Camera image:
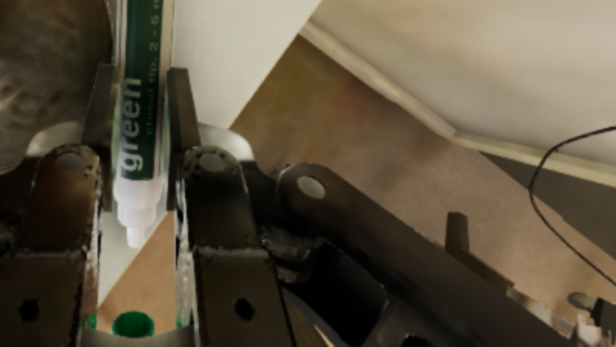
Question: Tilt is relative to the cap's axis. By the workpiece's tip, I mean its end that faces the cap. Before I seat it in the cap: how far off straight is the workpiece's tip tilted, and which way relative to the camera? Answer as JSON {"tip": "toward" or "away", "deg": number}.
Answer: {"tip": "away", "deg": 12}
